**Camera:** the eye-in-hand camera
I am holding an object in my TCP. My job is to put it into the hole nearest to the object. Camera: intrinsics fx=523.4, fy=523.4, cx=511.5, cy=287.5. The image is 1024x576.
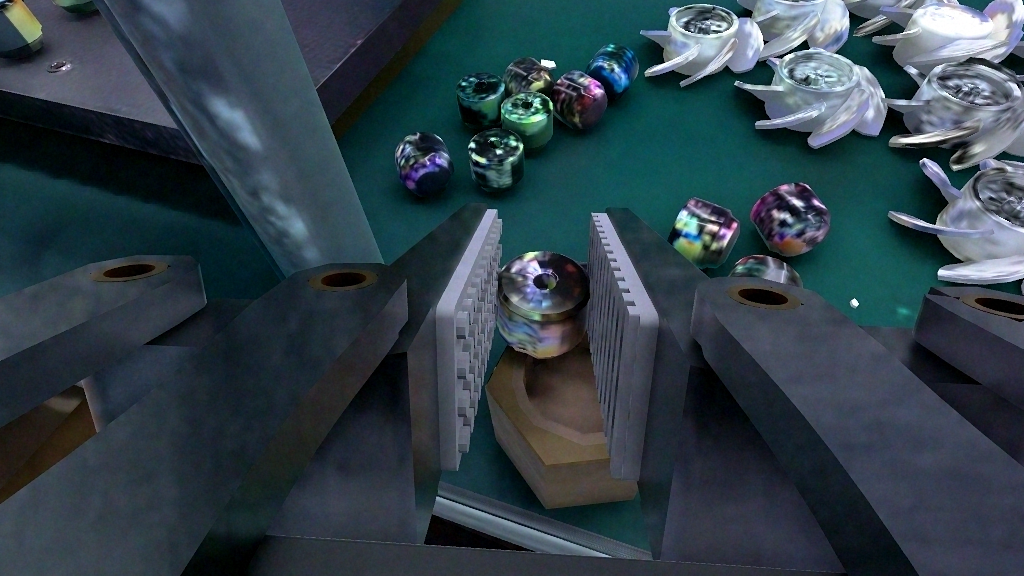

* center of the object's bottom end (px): [540, 334]
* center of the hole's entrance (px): [583, 374]
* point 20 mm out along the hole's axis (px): [590, 322]
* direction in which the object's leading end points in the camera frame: [-0.01, 0.68, 0.73]
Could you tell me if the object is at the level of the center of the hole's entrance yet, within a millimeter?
yes
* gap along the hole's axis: 0.9 mm
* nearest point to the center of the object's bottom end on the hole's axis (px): [583, 373]
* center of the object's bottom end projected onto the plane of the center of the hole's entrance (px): [540, 336]
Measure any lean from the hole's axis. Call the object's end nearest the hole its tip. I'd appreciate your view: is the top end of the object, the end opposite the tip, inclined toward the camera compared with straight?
No
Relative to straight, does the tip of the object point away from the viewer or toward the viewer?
toward
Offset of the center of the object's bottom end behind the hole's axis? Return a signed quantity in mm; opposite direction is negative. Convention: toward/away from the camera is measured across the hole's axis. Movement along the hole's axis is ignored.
8.8
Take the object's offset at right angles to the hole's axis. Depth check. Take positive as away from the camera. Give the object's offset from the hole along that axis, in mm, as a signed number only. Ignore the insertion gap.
+8.8
